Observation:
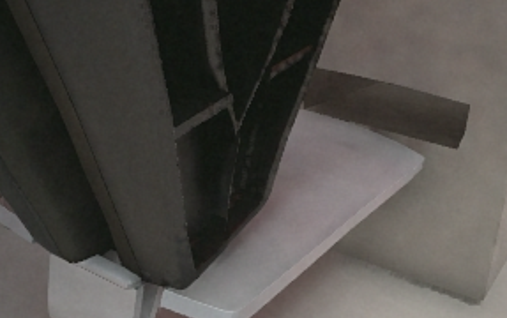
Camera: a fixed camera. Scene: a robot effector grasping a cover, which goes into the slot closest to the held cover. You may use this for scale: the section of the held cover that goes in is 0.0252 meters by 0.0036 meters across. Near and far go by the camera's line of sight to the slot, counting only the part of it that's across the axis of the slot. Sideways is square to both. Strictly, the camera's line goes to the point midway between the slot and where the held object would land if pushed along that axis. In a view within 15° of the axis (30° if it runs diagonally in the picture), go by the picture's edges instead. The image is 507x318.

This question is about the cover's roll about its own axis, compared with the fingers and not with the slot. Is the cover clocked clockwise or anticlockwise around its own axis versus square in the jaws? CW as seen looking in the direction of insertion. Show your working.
Across its leading end, its midline runs from (311, 115) to (409, 152)
Square in the fingers, that would run from (310, 119) to (411, 148)
So it's rolled about 5° clockwise
Answer: Clockwise
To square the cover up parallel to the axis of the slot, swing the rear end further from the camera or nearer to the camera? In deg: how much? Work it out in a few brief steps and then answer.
Leading end at (359, 133)
50 mm back along its center line: (182, 226)
If it were straight, that would be at (158, 234)
The difference has a component of 24.4 px nearer to the camera
At about 7.53 px/mm, that's 24.4 / 7.53 = 3.2 mm
Its rear end leans asin(3.2 / 50) = 4° that way, so its leading end points further from the camera
Answer: 4° further
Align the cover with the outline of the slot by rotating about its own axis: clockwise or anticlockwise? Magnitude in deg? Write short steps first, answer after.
Across its leading end, its midline runs from (311, 115) to (409, 152)
Matched to the slot, that would run from (310, 121) to (411, 146)
So it's rolled about 6° clockwise
Answer: 6° anticlockwise
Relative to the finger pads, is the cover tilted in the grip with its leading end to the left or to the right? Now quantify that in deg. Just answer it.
1° left
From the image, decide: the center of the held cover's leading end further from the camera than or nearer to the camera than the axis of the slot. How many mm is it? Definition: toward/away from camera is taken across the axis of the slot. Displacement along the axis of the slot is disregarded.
5.0 mm further
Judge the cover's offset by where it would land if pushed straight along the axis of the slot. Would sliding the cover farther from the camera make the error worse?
Yes
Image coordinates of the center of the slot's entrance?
(380, 105)
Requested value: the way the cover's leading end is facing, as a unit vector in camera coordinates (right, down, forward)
[0.33, -0.18, 0.93]
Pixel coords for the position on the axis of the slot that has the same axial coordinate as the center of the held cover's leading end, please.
(377, 107)
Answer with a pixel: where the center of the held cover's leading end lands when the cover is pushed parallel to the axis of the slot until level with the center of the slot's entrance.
(363, 131)
